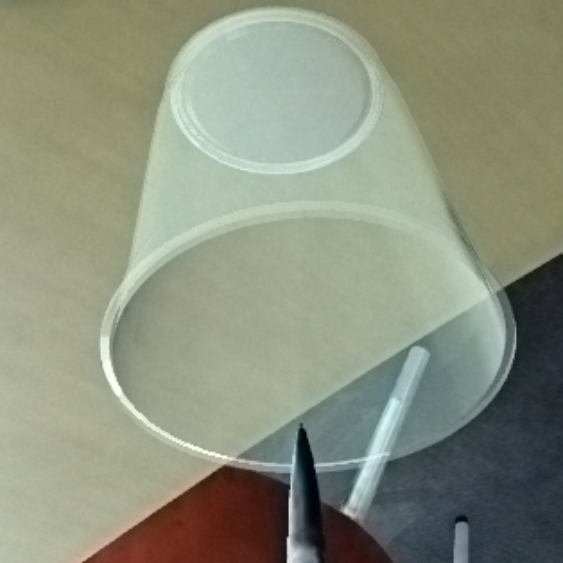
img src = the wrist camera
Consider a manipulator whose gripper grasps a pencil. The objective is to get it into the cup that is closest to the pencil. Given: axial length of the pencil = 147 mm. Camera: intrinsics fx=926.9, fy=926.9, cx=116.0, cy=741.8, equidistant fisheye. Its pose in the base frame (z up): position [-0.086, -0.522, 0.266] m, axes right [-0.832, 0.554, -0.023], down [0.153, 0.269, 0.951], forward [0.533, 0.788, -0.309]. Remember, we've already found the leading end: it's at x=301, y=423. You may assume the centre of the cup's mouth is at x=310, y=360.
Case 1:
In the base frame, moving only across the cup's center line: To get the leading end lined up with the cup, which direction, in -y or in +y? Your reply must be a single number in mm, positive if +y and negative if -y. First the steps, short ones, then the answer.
Move right ≈ 3.6 mm, along [-0.94, 0.34, 0.00]
Move away from the camera ≈ 6.3 mm, along [0.34, 0.94, 0.00]
y: 3.6 × 0.34 + 6.3 × 0.94 = 7.1 mm
Answer: 7.1

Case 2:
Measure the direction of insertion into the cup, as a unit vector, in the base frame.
[0.00, 0.00, -1.00]

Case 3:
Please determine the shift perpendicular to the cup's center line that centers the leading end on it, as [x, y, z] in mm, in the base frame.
[-1.3, 7.1, 0.0]

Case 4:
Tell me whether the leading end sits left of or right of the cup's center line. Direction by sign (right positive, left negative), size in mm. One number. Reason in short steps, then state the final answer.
Leading end at x=301, y=423, cup at x=310, y=360
Gap along the axis ≈ 22.9 mm
Pushed straight in, it lands at x=292, y=344
Its miss has a component of 16.1 px left
Scale that way ≈ 4.42 px/mm
Offset = 16.1 / 4.42 = 3.6 mm
Answer: -3.6

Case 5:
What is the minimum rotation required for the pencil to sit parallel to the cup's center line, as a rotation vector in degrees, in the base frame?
[10, -7, 0]

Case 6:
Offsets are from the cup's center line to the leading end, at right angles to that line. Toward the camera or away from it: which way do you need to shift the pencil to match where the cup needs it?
Away

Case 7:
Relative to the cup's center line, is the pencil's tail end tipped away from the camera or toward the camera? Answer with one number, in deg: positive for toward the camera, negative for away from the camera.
-12

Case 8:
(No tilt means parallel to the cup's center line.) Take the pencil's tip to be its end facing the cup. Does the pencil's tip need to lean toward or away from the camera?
It needs to lean away from the camera.

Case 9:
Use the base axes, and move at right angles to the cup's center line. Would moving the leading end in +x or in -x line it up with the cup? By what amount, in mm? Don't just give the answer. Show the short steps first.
Move right ≈ 3.6 mm, along [-0.94, 0.34, 0.00]
Move away from the camera ≈ 6.3 mm, along [0.34, 0.94, 0.00]
x: 3.6 × -0.94 + 6.3 × 0.34 = -1.2 mm
Answer: -x, 1.2 mm

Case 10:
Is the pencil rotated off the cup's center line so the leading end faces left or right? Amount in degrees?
Right, 3°

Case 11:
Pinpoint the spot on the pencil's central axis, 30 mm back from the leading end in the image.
x=306, y=559

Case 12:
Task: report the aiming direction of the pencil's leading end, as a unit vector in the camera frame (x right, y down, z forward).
[0.02, -0.99, 0.10]

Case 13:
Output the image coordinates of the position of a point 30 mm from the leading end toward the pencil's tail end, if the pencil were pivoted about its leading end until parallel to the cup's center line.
x=312, y=546
